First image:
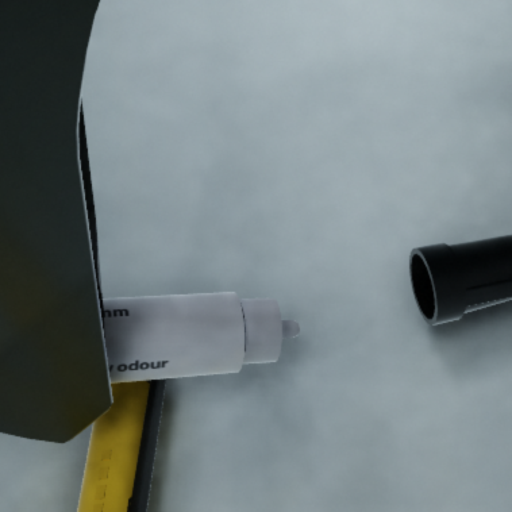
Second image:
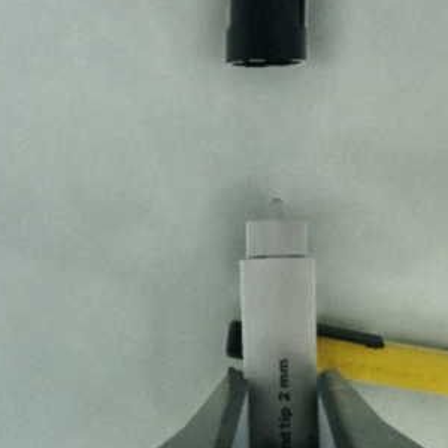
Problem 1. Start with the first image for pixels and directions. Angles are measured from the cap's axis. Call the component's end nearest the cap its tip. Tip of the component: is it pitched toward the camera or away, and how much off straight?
Away, 11°
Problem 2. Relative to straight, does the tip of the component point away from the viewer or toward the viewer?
away
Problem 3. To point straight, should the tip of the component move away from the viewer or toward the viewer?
toward
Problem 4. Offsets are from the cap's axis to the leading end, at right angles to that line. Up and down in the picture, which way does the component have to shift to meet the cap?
Up
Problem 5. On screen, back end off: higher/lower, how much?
Higher, 9°
